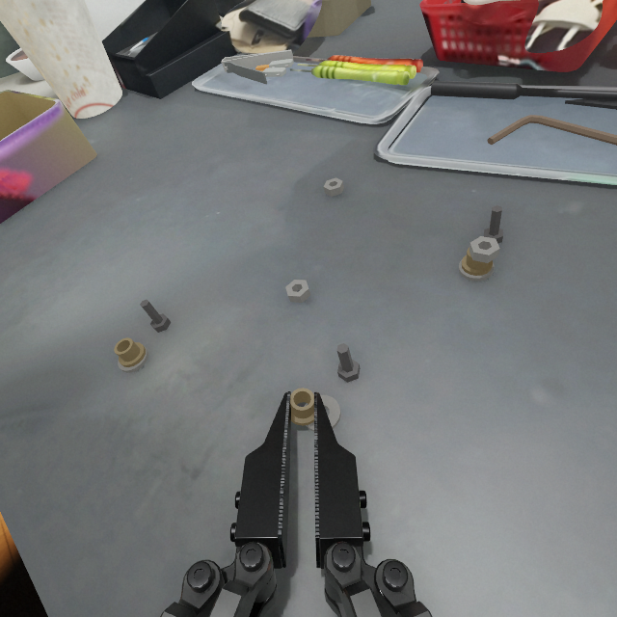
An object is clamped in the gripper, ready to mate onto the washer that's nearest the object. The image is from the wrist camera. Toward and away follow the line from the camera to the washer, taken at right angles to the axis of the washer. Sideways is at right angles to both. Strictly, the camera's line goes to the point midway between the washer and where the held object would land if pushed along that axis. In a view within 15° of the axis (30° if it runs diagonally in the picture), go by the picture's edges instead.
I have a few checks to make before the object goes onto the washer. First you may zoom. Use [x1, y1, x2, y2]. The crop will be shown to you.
[240, 340, 380, 480]
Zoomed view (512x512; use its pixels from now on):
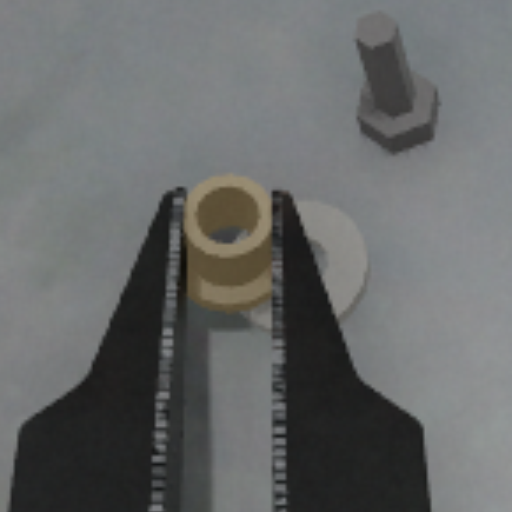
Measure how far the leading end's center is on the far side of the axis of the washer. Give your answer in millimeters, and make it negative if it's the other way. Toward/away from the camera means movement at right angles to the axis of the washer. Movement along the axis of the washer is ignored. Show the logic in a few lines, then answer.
Leading end at (231, 254), washer at (296, 264)
Gap along the axis ≈ 2.0 mm
Pushed straight on, it lands at (235, 262)
Its miss has a component of 30.1 px away from the camera
Scale that way ≈ 8.01 px/mm
Offset = 30.1 / 8.01 = 3.8 mm
=> 3.8
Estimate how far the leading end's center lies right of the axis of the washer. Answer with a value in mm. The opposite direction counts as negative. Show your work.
Leading end at (231, 254), washer at (296, 264)
Gap along the axis ≈ 2.0 mm
Pushed straight on, it lands at (235, 262)
Its miss has a component of 54.6 px left
Scale that way ≈ 8.94 px/mm
Offset = 54.6 / 8.94 = 6.1 mm
=> -6.1
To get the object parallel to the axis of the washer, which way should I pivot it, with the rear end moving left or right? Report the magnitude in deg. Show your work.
Leading end at (231, 254)
10 mm back along its center line: (227, 210)
If it were straight, that would be at (209, 213)
The difference has a component of 17.4 px right
At about 9.39 px/mm, that's 17.4 / 9.39 = 1.9 mm
Its rear end leans asin(1.9 / 10) = 11° that way, so its leading end points left
=> 11 degrees left
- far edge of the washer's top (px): (268, 208)
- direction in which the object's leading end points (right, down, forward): [0.03, 0.66, 0.75]
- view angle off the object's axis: 28 degrees
